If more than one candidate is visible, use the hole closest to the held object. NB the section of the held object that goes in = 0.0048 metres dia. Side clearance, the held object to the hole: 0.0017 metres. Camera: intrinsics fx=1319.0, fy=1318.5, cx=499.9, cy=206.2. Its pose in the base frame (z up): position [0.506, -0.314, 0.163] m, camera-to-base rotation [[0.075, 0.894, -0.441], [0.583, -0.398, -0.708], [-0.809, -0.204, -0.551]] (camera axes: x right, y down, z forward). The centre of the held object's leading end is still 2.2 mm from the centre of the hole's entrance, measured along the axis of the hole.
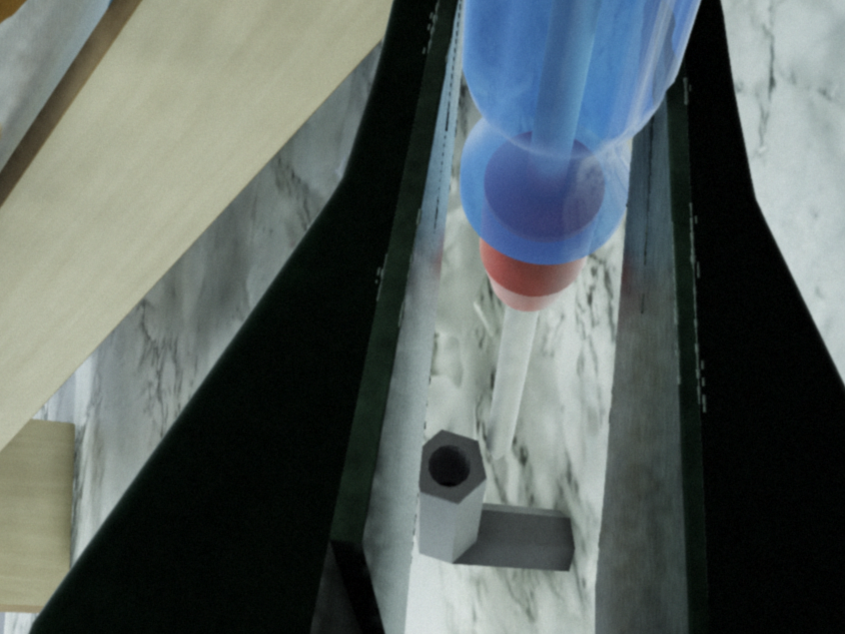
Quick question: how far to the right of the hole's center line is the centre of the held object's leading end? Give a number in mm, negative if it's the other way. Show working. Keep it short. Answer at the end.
Leading end at (496, 456), hole at (449, 465)
Gap along the axis ≈ 2.2 mm
Pushed straight in, it lands at (495, 459)
Its miss has a component of 45.1 px to the right
Scale that way ≈ 5.21 px/mm
Offset = 45.1 / 5.21 = 8.7 mm
So: 8.7

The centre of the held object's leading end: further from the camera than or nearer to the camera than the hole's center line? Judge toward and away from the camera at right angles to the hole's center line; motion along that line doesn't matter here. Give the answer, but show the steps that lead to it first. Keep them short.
Leading end at (496, 456), hole at (449, 465)
Gap along the axis ≈ 2.2 mm
Pushed straight in, it lands at (495, 459)
Its miss has a component of 12.4 px further from the camera
Scale that way ≈ 5.08 px/mm
Offset = 12.4 / 5.08 = 2.4 mm
So: Further

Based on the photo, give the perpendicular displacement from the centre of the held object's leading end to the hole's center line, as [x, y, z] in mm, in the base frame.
[0.7, -4.8, 7.6]

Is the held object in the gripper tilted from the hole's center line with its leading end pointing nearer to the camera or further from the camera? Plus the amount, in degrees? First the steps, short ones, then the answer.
Leading end at (496, 456)
50 mm back along its center line: (513, 362)
If it were straight, that would be at (513, 361)
The difference has a component of 0.9 px nearer to the camera
At about 5.96 px/mm, that's 0.9 / 5.96 = 0.2 mm
Its back end leans asin(0.2 / 50) = 0° that way
So: 0 deg

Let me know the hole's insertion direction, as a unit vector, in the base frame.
[0.02, -0.84, -0.54]

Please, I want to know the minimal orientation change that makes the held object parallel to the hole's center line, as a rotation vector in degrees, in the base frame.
[0, 0, 0]
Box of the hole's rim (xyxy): [428, 445, 470, 486]
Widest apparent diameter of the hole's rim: 43 px
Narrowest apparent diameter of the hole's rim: 41 px
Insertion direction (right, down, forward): [-0.06, 0.46, 0.88]
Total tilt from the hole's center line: 0 deg
